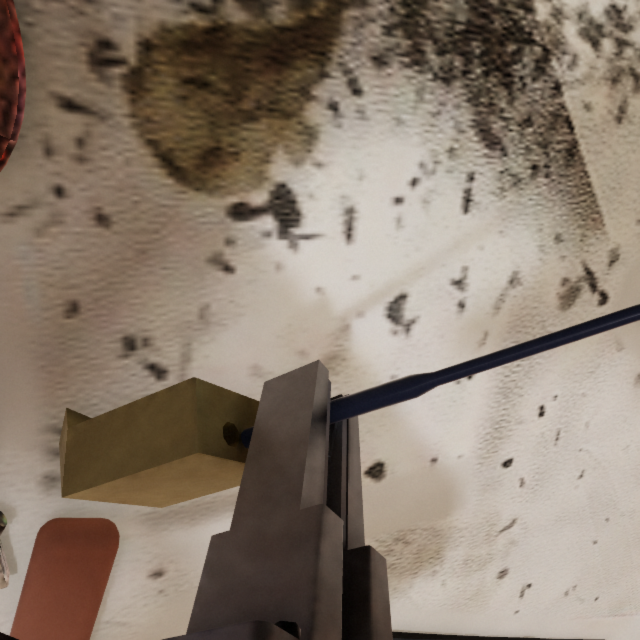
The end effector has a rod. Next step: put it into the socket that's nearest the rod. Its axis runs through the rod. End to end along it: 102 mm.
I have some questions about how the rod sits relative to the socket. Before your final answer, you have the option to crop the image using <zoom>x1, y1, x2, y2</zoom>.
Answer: <zoom>200, 400, 300, 500</zoom>
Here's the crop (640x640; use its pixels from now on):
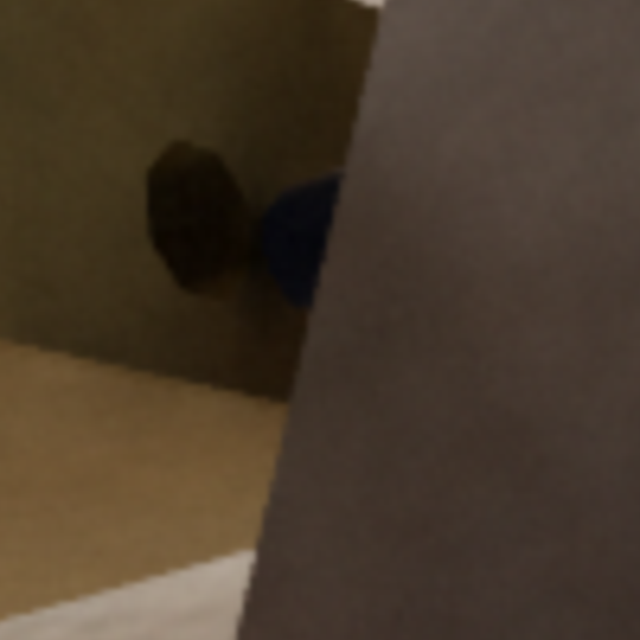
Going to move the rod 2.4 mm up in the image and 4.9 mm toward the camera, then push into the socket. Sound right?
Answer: Yes. It's already straight, so go ahead.
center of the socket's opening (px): (199, 219)
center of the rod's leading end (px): (302, 250)
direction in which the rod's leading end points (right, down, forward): [-0.84, 0.34, 0.42]
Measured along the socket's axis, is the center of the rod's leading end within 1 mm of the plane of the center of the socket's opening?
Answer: yes
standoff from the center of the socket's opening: 0.7 mm
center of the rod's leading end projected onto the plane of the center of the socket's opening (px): (288, 255)
